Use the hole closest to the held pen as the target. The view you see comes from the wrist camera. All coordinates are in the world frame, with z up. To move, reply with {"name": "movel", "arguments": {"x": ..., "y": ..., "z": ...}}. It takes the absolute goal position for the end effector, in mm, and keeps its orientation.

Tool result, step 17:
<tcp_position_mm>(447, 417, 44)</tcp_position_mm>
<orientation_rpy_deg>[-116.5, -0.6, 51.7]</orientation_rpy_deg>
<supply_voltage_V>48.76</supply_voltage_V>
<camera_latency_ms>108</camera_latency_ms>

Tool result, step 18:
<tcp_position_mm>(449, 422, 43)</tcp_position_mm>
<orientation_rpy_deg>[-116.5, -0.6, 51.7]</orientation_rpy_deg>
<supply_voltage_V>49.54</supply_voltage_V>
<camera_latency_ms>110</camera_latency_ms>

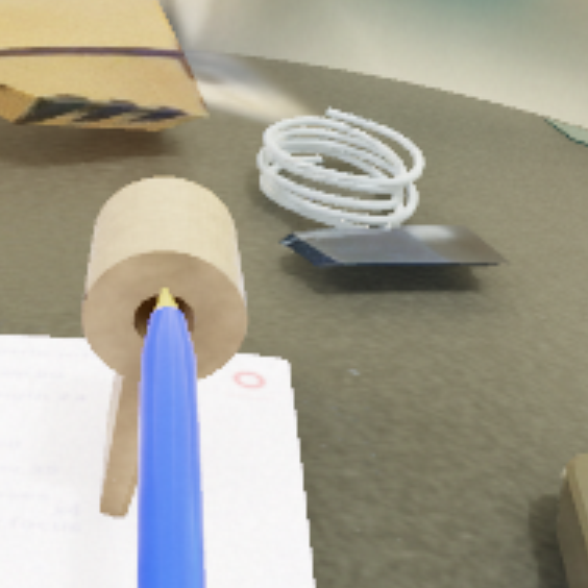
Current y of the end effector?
422 mm
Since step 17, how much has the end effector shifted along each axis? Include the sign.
(2, 5, -1)
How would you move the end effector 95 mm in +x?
{"name": "movel", "arguments": {"x": 544, "y": 422, "z": 43}}
